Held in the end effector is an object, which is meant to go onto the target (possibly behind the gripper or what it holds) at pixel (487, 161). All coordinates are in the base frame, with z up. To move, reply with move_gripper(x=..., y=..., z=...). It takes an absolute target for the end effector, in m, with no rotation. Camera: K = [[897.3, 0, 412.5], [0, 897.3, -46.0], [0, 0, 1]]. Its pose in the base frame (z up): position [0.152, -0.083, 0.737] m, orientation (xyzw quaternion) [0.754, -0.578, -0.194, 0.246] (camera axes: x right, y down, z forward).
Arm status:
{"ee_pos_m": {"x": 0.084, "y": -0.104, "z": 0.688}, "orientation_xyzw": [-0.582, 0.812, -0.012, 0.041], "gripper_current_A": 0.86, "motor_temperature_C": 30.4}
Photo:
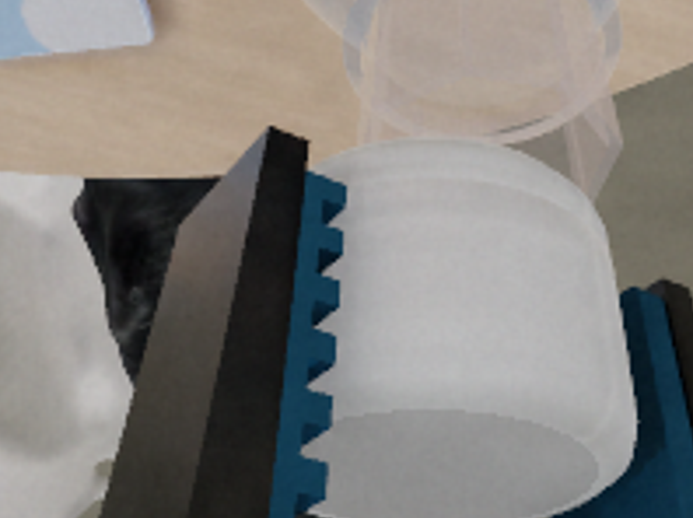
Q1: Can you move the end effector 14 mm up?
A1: move_gripper(x=0.084, y=-0.104, z=0.702)

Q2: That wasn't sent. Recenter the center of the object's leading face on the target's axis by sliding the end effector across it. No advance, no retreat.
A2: move_gripper(x=0.086, y=-0.109, z=0.688)

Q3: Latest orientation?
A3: [-0.582, 0.812, -0.012, 0.041]
